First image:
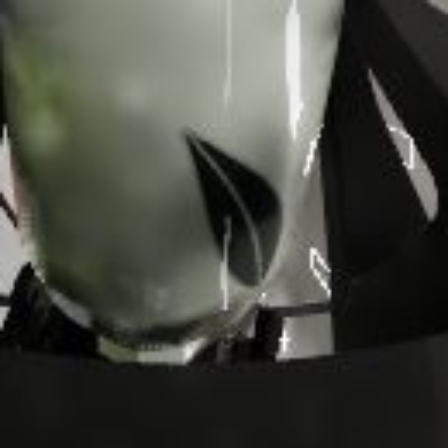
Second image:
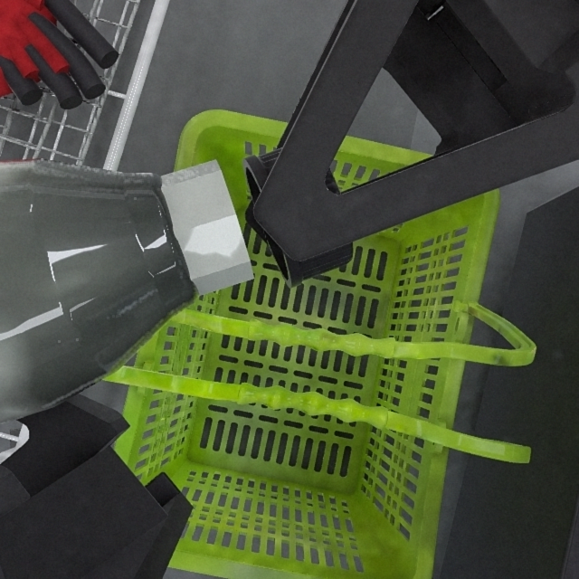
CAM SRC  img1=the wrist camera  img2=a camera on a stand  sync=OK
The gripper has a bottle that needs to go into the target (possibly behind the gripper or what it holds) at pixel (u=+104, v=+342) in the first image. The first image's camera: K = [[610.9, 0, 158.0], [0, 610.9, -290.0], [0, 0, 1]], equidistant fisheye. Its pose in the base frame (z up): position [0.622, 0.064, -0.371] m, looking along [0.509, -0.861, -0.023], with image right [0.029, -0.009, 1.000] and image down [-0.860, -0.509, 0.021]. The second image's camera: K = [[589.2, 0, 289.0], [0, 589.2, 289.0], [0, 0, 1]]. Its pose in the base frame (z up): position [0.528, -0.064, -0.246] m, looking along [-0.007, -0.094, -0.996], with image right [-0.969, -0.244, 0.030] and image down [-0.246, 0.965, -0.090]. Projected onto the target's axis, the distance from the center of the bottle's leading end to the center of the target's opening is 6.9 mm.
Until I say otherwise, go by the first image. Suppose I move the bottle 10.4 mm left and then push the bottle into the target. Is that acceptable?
Not yet. Tilt the bottle's rear end 3° towards the camera, pivoting on its leading end. Then make that move, and slide it straight in.
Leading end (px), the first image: (148, 330)
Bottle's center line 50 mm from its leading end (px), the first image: (156, 211)
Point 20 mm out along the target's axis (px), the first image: (103, 309)
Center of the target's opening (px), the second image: (267, 224)
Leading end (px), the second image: (235, 219)
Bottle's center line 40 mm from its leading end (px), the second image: (55, 274)
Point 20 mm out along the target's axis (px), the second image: (187, 253)
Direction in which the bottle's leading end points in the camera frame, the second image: [0.95, -0.30, 0.08]
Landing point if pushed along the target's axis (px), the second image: (265, 208)
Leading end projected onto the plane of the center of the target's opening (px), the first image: (147, 340)

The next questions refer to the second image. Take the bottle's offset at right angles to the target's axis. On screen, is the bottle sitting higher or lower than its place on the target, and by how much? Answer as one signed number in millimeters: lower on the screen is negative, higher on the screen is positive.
+3.5 mm

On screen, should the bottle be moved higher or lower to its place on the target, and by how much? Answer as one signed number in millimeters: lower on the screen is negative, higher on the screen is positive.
-3.5 mm
